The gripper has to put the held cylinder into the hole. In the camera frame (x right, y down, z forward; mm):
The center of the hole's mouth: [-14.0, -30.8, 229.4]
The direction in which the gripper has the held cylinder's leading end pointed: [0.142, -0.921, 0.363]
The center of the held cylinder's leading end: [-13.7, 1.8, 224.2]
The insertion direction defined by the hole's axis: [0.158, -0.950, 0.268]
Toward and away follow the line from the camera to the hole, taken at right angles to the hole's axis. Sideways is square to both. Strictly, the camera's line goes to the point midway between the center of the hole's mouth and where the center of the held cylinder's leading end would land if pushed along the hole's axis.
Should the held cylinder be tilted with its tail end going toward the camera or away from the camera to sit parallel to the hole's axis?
away

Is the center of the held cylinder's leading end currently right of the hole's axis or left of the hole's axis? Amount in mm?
right, 5.9 mm

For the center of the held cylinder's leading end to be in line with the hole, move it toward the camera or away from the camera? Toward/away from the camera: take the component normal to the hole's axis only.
toward
